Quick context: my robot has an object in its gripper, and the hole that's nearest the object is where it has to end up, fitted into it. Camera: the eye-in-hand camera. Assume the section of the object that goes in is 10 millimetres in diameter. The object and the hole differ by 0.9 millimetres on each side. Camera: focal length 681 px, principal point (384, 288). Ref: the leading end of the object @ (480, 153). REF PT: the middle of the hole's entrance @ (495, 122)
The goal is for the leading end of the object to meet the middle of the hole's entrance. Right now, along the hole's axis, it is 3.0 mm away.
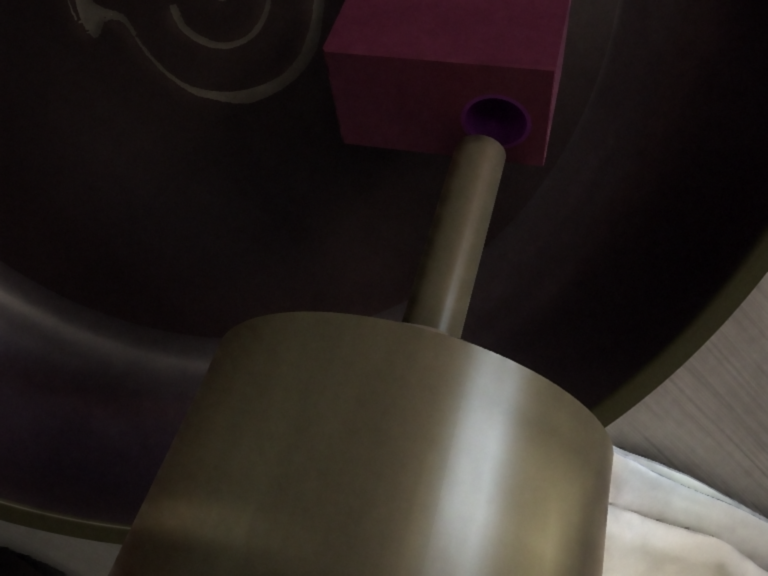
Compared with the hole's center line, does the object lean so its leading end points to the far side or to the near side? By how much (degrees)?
0.6° to the near side
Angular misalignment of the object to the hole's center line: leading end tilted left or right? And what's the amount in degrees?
0.9° right
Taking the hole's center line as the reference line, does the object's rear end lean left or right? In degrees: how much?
0.9° left
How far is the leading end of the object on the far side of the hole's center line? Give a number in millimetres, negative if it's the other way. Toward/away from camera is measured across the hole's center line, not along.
6
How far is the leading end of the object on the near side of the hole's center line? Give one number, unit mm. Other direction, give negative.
-6
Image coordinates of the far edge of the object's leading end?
(476, 170)
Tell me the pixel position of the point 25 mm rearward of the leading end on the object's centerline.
(451, 255)
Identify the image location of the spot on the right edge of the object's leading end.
(505, 159)
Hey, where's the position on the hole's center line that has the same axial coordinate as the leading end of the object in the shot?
(492, 133)
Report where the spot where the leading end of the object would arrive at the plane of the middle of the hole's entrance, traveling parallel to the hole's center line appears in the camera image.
(483, 142)
